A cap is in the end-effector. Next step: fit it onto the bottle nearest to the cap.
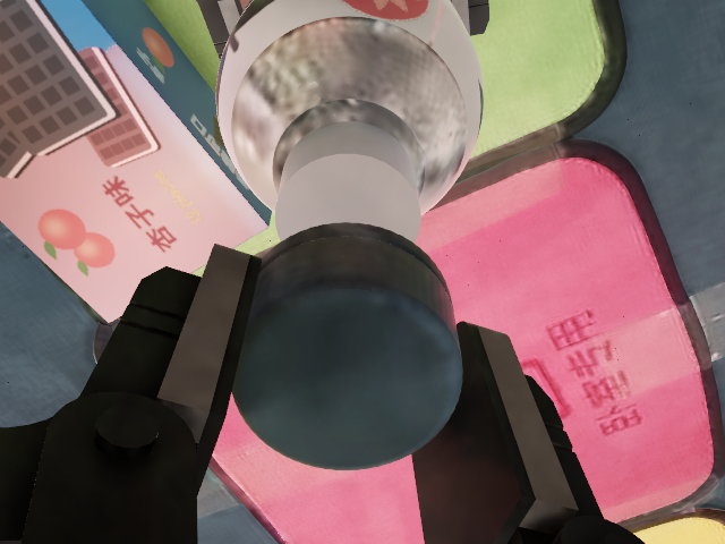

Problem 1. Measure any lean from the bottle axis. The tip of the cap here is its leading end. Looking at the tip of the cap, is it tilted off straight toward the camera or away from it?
Away
